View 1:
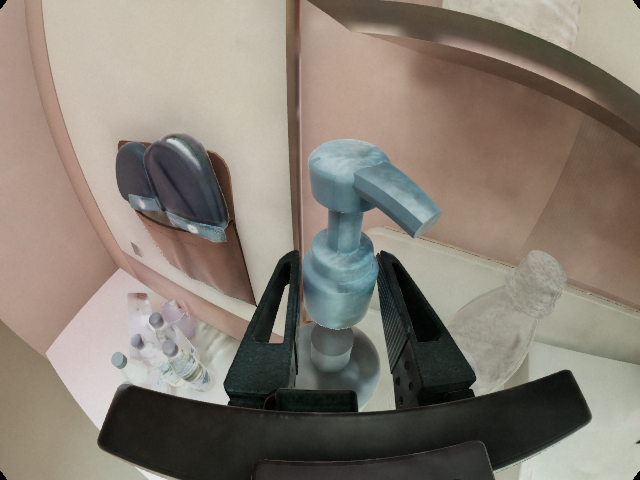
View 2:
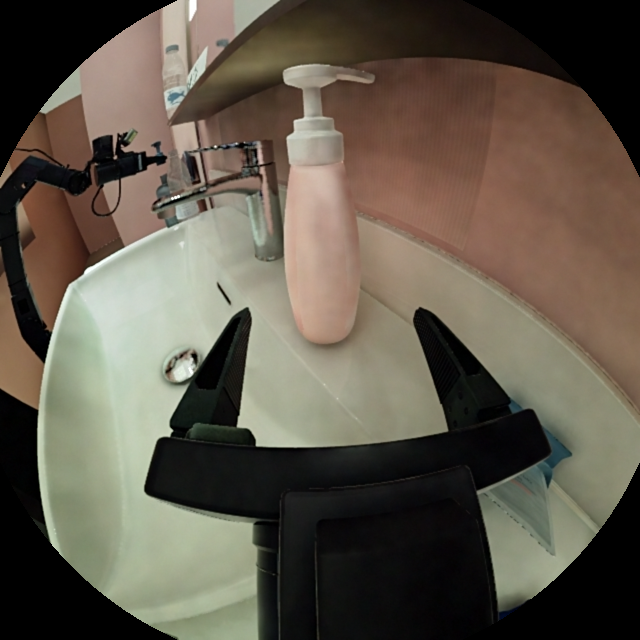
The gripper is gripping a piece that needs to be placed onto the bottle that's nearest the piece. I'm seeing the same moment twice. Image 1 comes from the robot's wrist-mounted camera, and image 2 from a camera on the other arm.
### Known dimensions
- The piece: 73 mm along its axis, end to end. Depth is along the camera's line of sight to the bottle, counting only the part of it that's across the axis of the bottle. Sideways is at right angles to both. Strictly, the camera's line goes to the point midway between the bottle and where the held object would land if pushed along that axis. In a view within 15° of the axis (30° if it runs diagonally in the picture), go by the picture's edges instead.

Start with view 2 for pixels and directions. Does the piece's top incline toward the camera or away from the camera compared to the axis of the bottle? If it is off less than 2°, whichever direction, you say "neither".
neither

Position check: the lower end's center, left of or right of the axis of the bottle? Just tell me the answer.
Right

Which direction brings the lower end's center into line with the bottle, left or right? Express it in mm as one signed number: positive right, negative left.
-2

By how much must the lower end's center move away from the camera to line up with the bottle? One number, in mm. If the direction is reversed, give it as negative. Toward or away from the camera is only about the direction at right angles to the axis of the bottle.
-1

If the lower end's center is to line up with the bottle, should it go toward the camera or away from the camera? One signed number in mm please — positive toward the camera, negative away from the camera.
1
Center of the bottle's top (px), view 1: [332, 336]
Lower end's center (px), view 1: [336, 301]
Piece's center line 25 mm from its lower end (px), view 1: [340, 264]
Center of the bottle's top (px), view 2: [163, 174]
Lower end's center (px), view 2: [161, 164]
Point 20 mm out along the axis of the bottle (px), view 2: [161, 168]
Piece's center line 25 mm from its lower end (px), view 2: [159, 156]
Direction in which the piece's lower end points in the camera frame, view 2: [0.03, 0.70, 0.71]
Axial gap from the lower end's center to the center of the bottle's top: 32 mm
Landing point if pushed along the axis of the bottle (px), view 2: [164, 174]
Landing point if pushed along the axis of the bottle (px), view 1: [332, 333]
